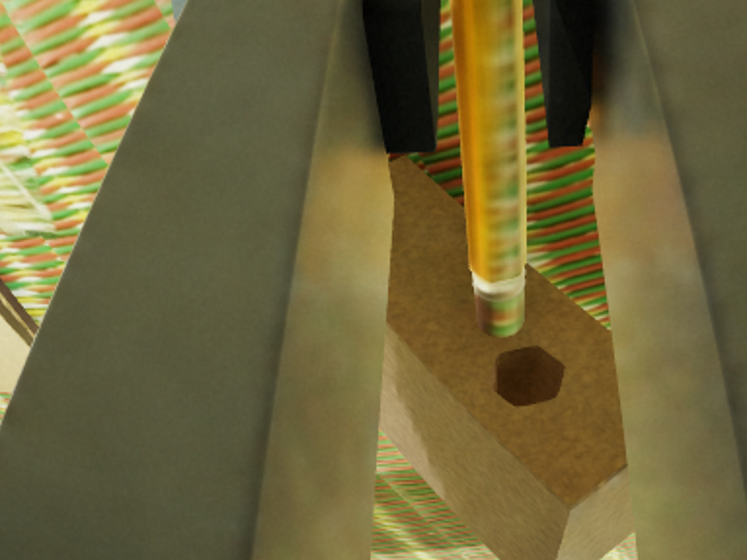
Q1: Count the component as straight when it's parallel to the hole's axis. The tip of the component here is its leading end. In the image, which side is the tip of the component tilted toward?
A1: Right

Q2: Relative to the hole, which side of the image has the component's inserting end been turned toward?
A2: Right

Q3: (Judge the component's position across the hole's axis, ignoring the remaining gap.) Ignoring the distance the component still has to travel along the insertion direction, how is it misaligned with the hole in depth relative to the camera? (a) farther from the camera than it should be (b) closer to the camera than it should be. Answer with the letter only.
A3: b

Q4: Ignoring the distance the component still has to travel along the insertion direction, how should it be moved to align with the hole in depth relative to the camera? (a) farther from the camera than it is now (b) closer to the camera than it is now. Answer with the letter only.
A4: a

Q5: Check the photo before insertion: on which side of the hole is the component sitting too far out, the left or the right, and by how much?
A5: The left, 4.8 mm

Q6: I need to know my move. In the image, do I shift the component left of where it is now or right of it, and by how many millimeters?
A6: Right of it, 4.8 mm

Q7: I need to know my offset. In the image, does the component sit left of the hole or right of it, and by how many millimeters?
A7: Left of it, 4.8 mm
